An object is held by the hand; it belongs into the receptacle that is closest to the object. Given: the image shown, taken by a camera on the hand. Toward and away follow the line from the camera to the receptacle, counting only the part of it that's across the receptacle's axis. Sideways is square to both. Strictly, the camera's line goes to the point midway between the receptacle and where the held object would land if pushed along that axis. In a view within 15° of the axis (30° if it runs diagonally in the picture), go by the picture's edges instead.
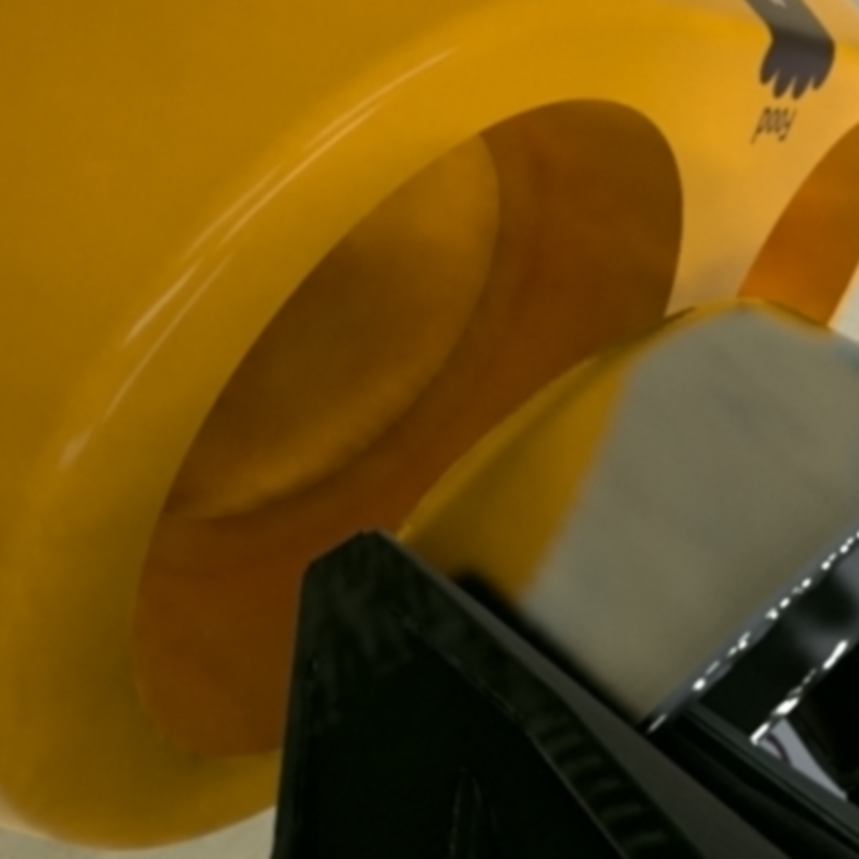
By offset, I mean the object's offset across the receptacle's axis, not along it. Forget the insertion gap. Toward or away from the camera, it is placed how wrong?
Too far away from the camera

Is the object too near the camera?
No

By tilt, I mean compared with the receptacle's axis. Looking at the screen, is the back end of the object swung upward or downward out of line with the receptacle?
downward
